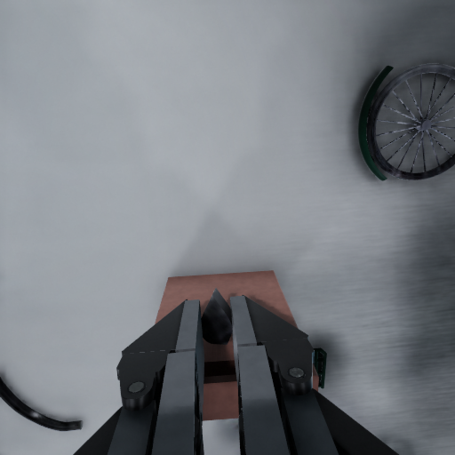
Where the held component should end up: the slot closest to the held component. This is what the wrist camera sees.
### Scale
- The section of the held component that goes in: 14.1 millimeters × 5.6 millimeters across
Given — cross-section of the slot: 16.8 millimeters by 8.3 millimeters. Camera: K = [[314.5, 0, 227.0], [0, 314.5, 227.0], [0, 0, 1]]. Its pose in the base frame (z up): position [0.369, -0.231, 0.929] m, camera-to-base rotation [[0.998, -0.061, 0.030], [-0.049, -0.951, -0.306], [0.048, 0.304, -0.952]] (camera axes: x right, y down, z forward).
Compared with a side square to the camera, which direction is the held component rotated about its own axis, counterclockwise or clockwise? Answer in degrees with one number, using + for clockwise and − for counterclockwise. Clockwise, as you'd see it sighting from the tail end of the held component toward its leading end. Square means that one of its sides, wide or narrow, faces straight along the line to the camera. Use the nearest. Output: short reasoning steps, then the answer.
Across its leading end, its midline runs from (206, 338) to (229, 341)
Square to the camera, that would run from (206, 340) to (229, 339)
So it's rolled about 17° clockwise
So: 17

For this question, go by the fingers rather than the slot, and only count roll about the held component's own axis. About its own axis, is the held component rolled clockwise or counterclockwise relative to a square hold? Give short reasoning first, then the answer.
Across its leading end, its midline runs from (206, 338) to (229, 341)
Square in the fingers, that would run from (206, 340) to (229, 339)
So it's rolled about 17° clockwise
So: Clockwise

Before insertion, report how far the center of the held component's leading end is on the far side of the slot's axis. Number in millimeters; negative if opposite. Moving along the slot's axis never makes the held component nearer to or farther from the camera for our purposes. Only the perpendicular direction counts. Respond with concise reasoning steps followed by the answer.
Leading end at (218, 340), slot at (219, 368)
Gap along the axis ≈ 6.6 mm
Pushed straight in, it lands at (218, 352)
Its miss has a component of 15.3 px to the far side
Scale that way ≈ 1.66 px/mm
Offset = 15.3 / 1.66 = 9.2 mm
So: 9.2

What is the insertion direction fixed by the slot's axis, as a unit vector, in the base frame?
[0.00, -1.00, 0.00]

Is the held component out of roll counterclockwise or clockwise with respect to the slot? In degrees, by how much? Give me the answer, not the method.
16 degrees clockwise

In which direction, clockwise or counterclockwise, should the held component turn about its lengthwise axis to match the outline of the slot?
Counterclockwise

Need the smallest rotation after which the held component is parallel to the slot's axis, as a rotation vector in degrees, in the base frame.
[-5, 0, 1]

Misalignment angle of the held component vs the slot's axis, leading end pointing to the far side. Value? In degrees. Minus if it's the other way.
5

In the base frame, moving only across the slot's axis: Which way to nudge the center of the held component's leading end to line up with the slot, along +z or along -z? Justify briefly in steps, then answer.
Move right ≈ -0.2 mm, along [1.00, 0.00, -0.03]
Move to the far side ≈ -9.2 mm, along [-0.03, 0.00, -1.00]
z: -0.2 × -0.03 + -9.2 × -1.0 = 9.2 mm
So: +z

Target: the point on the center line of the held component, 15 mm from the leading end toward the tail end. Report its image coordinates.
(216, 311)

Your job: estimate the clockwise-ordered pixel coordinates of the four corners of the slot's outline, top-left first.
(199, 362), (239, 359), (240, 374), (198, 377)

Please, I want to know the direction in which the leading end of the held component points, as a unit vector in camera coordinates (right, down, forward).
[0.02, 0.92, 0.39]

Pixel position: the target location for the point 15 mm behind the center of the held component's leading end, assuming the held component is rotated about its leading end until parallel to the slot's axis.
(215, 310)

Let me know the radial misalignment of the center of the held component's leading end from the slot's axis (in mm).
9.3
